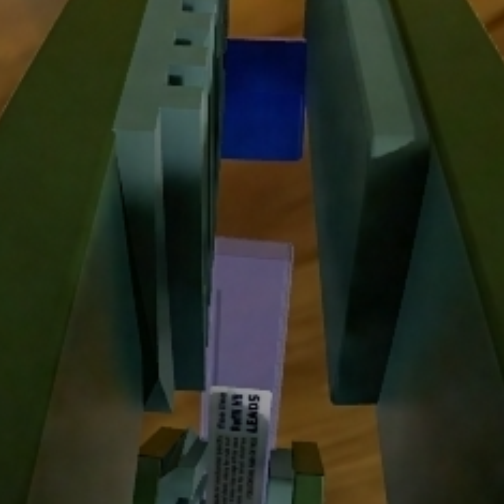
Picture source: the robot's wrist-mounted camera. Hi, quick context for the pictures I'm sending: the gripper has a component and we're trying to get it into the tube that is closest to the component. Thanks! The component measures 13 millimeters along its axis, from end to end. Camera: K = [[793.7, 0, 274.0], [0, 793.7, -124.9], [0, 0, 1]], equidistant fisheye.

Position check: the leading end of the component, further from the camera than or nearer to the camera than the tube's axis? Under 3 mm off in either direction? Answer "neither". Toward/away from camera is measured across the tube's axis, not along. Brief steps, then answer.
Leading end at [257, 157], tube at [250, 248]
Gap along the axis ≈ 17.4 mm
Pushed straight in, it lands at [249, 291]
Its miss has a component of 43.1 px nearer to the camera
Scale that way ≈ 4.43 px/mm
Offset = 43.1 / 4.43 = 9.7 mm
Final answer: Nearer
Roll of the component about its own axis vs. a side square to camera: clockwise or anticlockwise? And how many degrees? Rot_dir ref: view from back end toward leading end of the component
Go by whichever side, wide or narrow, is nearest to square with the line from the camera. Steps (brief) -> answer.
Across its leading end, its midline runs from [213, 155] to [302, 158]
Square to the camera, that would run from [213, 154] to [302, 158]
So it's rolled about 2° anticlockwise
Final answer: Anticlockwise, 2 deg
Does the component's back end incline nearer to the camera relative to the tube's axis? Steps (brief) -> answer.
Leading end at [257, 157]
10 mm back along its center line: [261, 64]
If it were straight, that would be at [263, 68]
The difference has a component of 6.0 px further from the camera
At about 3.03 px/mm, that's 6.0 / 3.03 = 2.0 mm
Its back end leans asin(2.0 / 10) = 12° that way, so its leading end points nearer to the camera
Final answer: No
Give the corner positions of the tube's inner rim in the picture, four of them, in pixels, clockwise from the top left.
[214, 237], [289, 244], [288, 259], [210, 252]
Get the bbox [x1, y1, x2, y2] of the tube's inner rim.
[210, 237, 289, 259]
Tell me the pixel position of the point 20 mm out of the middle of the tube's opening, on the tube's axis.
[259, 102]
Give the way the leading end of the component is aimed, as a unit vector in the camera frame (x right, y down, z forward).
[-0.04, 0.99, -0.12]
